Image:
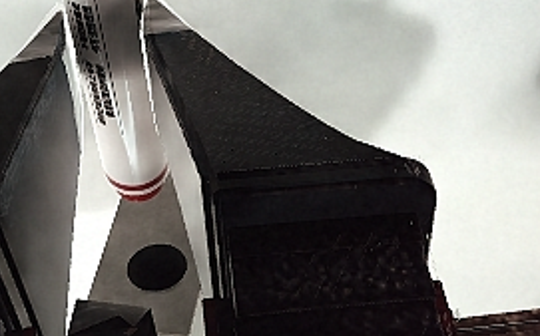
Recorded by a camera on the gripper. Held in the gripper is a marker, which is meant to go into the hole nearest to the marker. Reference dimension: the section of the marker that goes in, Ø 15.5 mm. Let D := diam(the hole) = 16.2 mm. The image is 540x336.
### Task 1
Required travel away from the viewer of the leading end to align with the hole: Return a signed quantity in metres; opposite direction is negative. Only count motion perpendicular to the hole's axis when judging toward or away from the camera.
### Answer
0.0026

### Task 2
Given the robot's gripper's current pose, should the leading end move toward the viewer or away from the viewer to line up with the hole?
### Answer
Away

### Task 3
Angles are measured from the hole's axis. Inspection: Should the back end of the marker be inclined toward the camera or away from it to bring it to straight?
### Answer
The back end should be inclined 13° away from the camera.

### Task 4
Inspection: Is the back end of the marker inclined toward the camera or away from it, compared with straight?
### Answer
The back end is inclined 13° toward the camera.
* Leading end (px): (139, 182)
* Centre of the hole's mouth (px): (156, 267)
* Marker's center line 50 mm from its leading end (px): (112, 47)
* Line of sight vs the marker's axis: 33°
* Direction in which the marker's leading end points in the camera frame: [0.11, 0.61, 0.79]

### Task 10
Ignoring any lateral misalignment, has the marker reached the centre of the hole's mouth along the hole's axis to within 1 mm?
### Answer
No
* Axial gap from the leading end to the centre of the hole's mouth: 0.0346 m
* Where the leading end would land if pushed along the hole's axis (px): (159, 274)
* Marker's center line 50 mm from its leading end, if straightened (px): (102, 13)
